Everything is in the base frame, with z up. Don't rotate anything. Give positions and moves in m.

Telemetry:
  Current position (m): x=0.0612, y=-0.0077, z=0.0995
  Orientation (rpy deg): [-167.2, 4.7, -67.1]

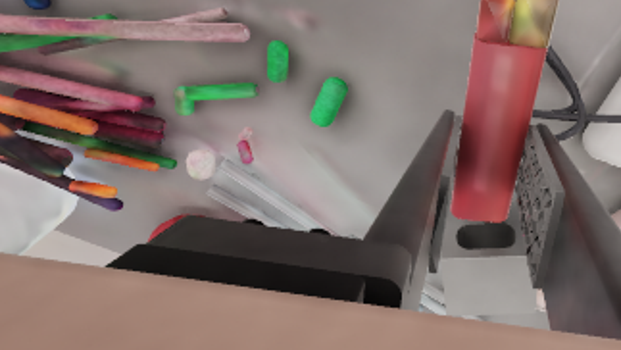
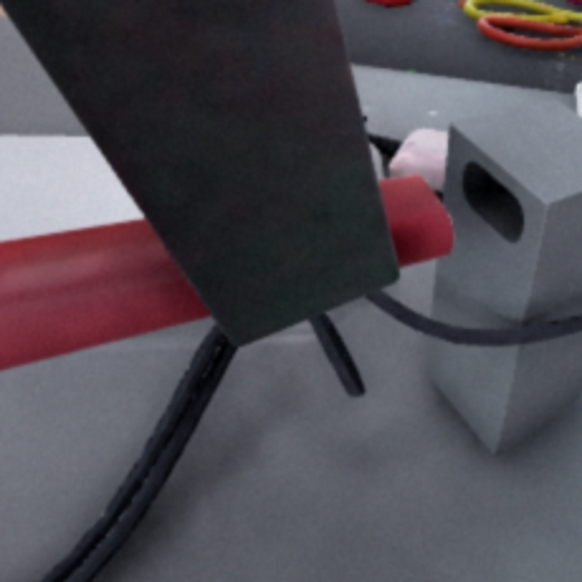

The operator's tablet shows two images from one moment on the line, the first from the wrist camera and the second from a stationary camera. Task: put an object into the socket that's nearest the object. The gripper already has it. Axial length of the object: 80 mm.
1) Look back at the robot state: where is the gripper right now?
x=0.0612, y=-0.0077, z=0.0995
